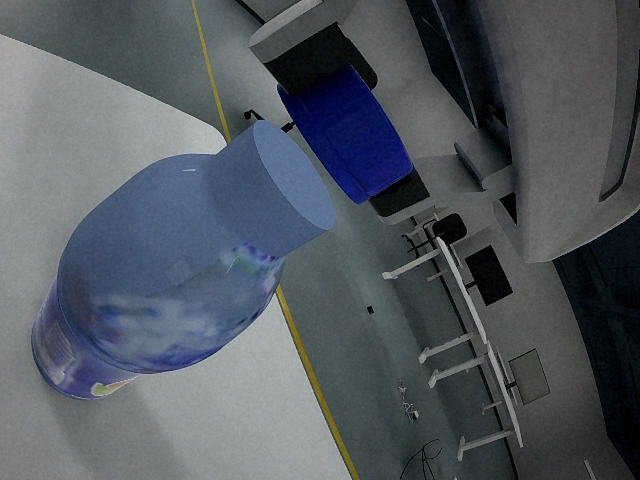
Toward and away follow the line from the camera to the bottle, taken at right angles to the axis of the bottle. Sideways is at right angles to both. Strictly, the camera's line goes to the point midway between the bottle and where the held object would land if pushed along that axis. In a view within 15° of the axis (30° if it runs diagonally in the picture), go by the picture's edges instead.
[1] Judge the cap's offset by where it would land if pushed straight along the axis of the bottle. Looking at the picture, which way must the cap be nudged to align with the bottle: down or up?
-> Down
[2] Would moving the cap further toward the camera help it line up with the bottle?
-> Yes
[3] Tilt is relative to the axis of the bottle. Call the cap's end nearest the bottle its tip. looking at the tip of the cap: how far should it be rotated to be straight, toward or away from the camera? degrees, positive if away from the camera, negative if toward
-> +6°
